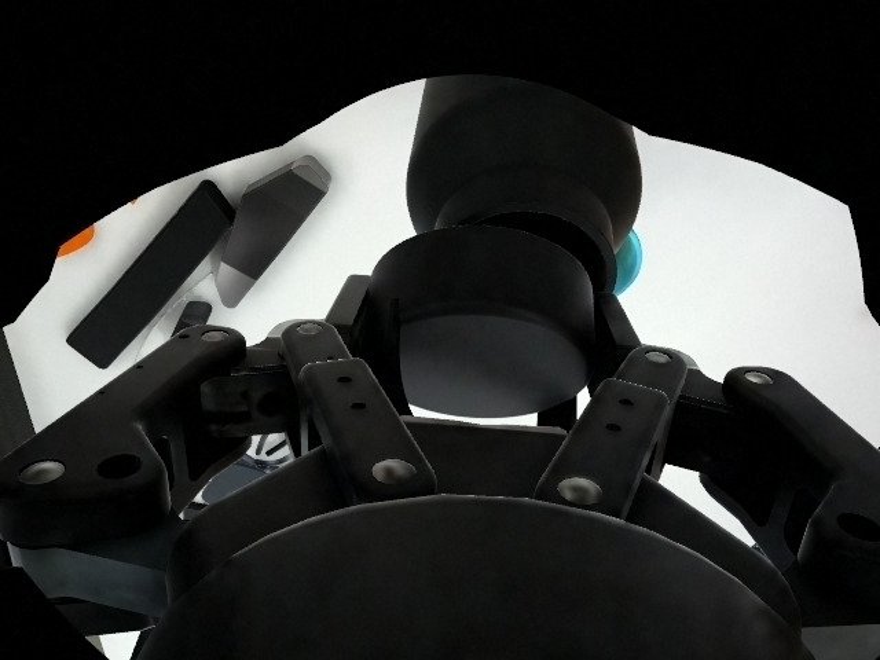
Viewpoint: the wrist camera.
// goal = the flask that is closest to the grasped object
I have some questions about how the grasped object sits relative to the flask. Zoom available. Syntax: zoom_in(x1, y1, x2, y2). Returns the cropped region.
zoom_in(200, 10, 710, 520)
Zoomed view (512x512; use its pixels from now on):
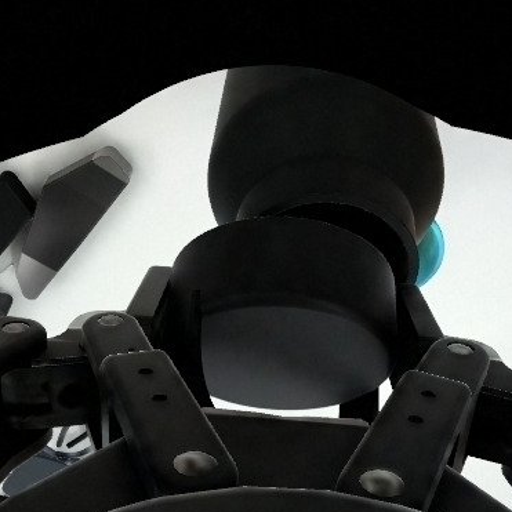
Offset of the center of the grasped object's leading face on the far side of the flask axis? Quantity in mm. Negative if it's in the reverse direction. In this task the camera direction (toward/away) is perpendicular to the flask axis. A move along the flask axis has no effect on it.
-1.0
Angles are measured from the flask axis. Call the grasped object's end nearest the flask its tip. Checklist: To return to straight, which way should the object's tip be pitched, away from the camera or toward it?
The tip should be pitched 13° away from the camera.
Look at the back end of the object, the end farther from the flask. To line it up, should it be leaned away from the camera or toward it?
Toward it
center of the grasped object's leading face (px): (281, 286)
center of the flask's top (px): (323, 271)
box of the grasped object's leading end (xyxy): [171, 214, 394, 341]
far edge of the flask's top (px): (319, 335)
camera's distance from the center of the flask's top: 19.4 cm
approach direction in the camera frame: [0.09, -0.71, 0.69]
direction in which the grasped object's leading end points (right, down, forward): [0.07, -0.85, 0.52]
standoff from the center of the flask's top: 7.9 mm
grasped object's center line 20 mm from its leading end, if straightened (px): (277, 340)
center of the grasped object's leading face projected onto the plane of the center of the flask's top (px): (282, 267)
